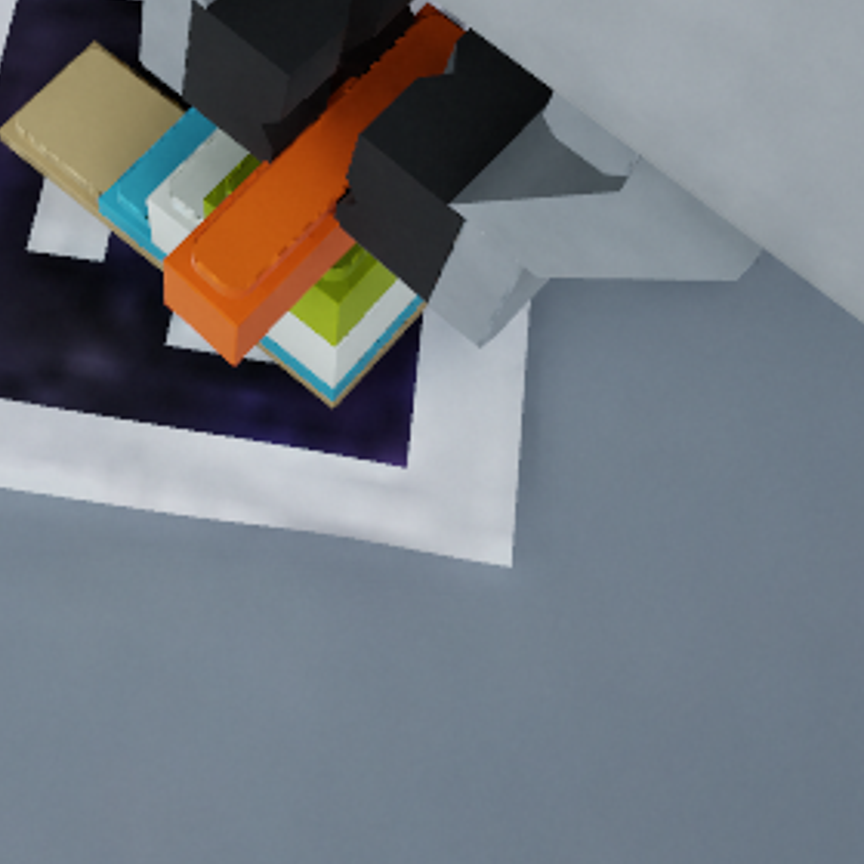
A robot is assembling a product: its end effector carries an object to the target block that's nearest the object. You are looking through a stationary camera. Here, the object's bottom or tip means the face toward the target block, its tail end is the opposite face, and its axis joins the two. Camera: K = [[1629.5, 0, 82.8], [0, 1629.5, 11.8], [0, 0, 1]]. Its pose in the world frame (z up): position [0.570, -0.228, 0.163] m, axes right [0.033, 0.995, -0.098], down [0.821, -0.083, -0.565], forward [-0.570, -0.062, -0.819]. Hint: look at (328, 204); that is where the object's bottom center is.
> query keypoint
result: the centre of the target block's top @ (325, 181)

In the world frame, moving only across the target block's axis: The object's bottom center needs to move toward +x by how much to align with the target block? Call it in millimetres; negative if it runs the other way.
-6

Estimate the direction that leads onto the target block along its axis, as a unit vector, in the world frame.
[0.00, 0.00, -1.00]

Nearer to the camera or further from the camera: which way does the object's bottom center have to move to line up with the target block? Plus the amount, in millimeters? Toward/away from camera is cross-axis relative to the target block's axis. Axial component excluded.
6 mm further

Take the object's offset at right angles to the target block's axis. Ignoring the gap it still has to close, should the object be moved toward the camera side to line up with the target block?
No

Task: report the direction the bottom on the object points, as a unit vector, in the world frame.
[-0.08, -0.04, -1.00]

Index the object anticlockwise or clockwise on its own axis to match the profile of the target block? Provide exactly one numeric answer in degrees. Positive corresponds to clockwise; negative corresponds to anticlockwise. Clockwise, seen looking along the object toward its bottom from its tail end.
-2

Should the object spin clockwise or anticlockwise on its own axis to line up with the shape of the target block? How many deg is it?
2 degrees anticlockwise

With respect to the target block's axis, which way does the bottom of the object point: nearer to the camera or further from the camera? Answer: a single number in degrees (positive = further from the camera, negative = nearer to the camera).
4

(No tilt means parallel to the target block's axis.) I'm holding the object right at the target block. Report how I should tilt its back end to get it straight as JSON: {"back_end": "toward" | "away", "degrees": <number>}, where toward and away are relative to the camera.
{"back_end": "away", "degrees": 4}

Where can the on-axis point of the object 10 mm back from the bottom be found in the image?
(337, 153)

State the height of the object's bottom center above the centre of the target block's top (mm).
7

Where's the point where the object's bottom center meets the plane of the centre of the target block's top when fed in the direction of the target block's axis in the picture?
(326, 242)

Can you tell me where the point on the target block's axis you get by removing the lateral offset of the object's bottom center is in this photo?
(327, 141)

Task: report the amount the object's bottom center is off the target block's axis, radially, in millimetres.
6
